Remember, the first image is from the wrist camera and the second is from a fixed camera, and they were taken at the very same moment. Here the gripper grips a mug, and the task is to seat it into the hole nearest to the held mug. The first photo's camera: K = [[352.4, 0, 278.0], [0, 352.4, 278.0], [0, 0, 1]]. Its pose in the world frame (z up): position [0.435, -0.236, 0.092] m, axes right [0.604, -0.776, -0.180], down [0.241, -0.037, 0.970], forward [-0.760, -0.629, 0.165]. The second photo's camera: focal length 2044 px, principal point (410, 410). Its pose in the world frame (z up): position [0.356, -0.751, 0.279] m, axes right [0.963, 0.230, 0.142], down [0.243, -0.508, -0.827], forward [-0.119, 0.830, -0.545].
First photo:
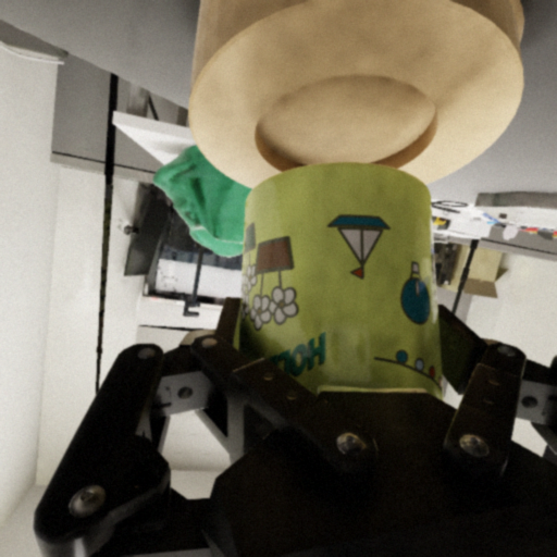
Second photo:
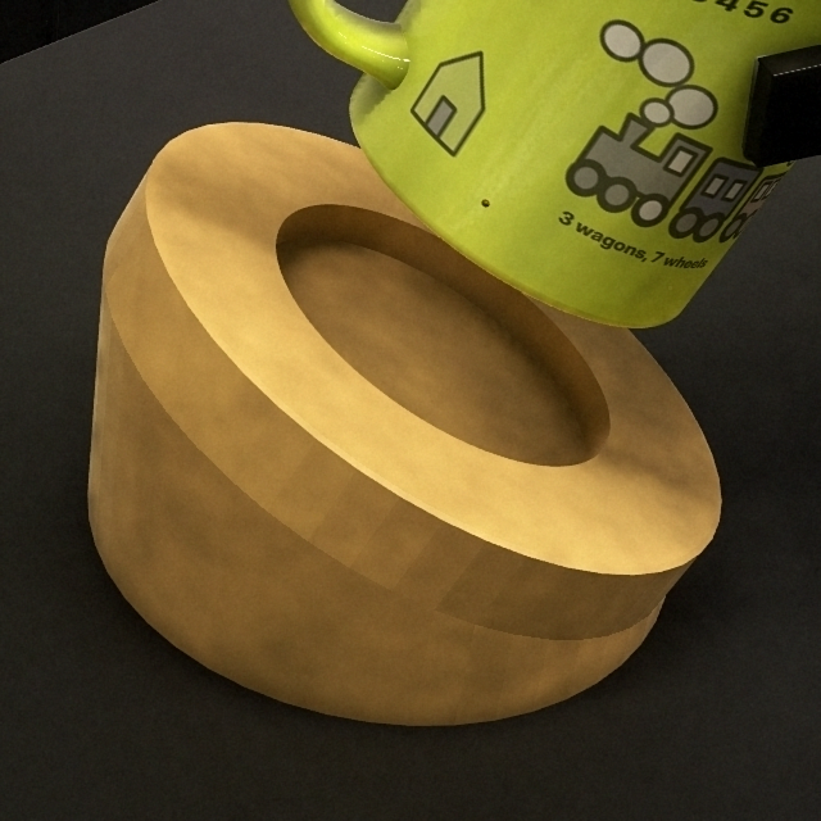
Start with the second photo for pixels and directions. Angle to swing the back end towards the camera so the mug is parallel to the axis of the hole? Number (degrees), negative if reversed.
-1
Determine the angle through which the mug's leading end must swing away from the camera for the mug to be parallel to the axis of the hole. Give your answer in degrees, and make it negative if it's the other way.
-1
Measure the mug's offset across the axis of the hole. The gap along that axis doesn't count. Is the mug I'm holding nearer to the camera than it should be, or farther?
It's farther than it should be.
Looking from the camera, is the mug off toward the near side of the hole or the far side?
Far side
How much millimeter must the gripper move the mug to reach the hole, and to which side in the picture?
3.5 mm to the right
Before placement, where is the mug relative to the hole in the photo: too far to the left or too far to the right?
It's too far to the left.
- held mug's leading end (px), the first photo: (334, 205)
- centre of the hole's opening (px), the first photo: (342, 141)
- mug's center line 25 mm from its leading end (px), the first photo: (334, 256)
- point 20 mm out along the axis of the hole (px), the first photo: (342, 179)
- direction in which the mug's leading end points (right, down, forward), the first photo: [0.02, -0.98, 0.19]
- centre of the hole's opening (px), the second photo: (447, 329)
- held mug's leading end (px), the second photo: (516, 202)
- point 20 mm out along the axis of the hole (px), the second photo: (495, 260)
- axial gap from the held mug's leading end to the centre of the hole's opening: 32.9 mm
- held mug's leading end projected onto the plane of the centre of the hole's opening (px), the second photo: (436, 317)
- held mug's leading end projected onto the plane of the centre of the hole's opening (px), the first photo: (333, 142)
